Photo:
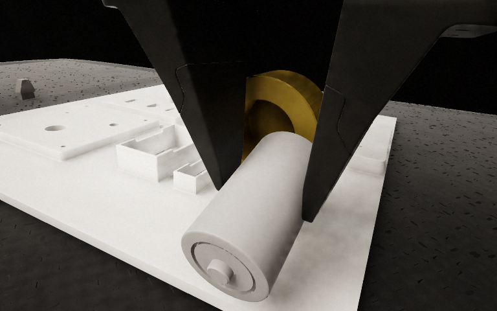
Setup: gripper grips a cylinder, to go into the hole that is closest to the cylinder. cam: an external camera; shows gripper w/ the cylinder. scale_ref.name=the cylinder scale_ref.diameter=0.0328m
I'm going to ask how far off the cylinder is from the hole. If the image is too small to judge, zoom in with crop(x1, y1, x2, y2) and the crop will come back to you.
crop(130, 30, 400, 300)
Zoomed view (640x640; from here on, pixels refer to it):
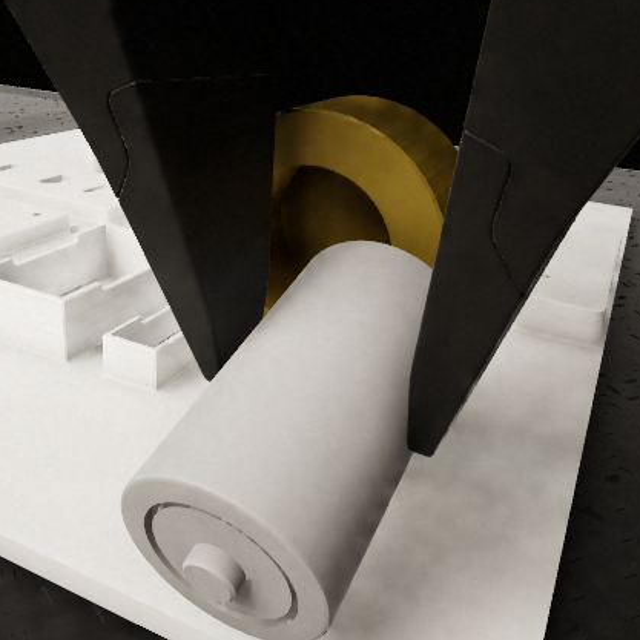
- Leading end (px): [380, 313]
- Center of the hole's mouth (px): [310, 251]
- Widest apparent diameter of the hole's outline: 172 px
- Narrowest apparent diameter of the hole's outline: 149 px
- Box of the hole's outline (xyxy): [236, 165, 391, 331]
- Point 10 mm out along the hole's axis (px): [288, 265]
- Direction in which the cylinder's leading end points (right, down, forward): [0.47, -0.56, 0.68]
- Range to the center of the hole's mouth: 14.4 cm
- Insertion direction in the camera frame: [0.45, -0.33, 0.83]
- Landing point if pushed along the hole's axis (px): [387, 306]
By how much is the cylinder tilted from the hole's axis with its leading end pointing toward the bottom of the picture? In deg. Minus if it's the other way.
-16
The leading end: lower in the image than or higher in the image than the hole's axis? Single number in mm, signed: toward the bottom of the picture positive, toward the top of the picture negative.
8.7
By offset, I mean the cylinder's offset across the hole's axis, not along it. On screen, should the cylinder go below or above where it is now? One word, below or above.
above
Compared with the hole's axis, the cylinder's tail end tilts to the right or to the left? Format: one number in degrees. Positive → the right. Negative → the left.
-2
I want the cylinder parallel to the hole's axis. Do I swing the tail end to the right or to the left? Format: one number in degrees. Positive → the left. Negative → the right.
-2
